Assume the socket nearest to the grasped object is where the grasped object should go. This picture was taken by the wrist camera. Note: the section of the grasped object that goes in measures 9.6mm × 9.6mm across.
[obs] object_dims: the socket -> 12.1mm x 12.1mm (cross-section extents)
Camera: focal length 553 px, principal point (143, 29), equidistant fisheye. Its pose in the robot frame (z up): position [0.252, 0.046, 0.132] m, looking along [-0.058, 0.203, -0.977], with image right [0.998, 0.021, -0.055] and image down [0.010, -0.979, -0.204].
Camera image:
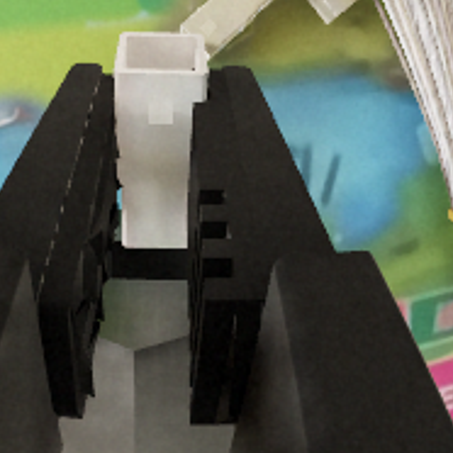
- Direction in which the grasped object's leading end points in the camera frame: [0.00, 0.91, 0.42]
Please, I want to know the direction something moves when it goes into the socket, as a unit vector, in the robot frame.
[0.01, -0.97, -0.25]
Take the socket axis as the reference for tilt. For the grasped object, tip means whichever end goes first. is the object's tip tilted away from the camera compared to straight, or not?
yes
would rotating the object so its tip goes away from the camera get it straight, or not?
no
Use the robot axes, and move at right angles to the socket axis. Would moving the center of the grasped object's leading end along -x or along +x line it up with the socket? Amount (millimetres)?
1.6 mm -x
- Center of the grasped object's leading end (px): (157, 224)
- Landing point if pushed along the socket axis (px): (157, 260)
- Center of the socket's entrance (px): (145, 259)
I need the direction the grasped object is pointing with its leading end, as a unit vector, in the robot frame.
[-0.02, -0.80, -0.60]
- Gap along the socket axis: 5.4 mm
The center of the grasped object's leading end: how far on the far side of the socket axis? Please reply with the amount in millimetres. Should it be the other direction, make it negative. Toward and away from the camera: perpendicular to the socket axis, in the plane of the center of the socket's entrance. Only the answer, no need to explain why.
-0.3
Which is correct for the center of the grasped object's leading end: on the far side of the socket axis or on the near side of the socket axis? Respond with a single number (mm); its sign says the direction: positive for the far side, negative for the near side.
-0.3
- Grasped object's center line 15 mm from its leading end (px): (159, 134)
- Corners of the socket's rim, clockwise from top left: (107, 239), (189, 241), (190, 280), (96, 277)
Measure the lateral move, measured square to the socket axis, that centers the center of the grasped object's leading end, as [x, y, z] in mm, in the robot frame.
[-1.6, 0.0, -0.2]
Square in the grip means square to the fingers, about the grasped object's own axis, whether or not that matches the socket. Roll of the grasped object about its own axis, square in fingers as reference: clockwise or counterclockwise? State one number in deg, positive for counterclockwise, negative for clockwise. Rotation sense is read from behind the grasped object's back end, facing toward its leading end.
1
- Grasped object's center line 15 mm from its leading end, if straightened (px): (158, 115)
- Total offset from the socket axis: 1.6 mm
